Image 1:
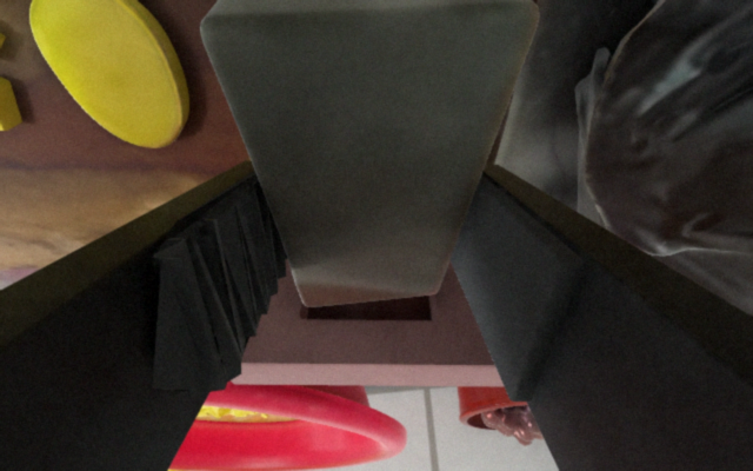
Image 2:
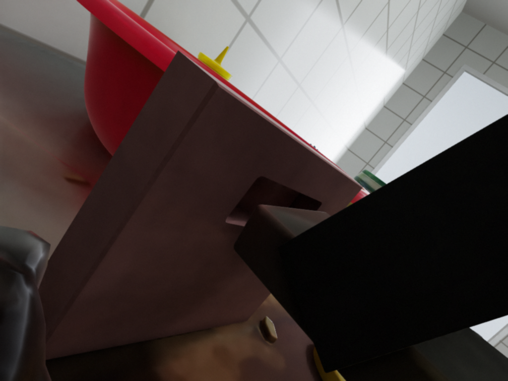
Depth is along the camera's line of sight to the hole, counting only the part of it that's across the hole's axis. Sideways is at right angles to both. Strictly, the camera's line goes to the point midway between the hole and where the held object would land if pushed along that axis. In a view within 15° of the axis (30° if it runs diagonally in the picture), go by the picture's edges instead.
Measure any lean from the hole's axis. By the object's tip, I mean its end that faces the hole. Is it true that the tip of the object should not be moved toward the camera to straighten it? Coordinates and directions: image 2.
No

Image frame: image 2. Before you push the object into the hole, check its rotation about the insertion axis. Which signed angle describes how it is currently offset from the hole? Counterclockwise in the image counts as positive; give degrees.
+7°

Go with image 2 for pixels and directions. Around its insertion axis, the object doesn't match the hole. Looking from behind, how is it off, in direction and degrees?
Counter-clockwise by 7°

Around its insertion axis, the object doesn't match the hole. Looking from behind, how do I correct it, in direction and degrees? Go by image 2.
Clockwise by 7°

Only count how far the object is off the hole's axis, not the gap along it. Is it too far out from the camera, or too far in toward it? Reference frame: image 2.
Too far out from the camera, 1 mm.

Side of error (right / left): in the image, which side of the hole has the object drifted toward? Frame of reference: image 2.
Left

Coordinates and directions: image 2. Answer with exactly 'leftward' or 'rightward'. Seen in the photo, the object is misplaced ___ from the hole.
leftward

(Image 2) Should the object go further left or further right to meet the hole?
right

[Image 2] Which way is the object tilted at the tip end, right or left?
Left
